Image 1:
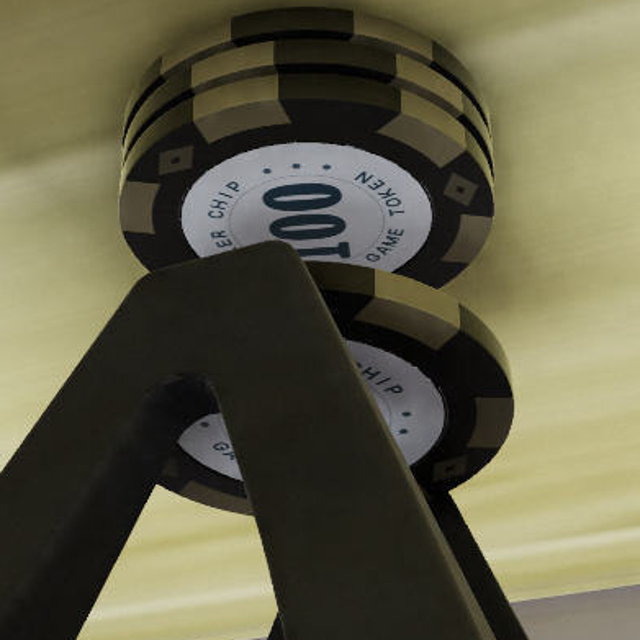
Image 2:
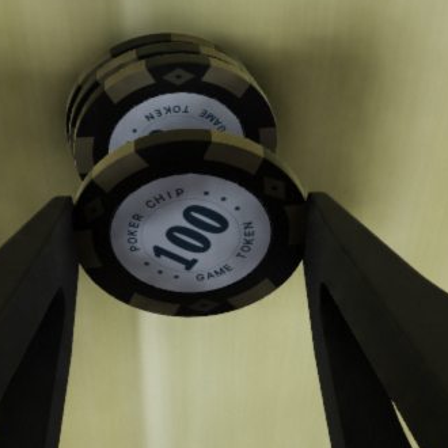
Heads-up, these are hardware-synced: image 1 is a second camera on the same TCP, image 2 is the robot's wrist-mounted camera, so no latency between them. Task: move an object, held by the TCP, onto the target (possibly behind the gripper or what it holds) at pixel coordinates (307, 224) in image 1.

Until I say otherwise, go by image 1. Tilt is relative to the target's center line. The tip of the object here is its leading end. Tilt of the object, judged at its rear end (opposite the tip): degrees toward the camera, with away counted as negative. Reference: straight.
5.7°
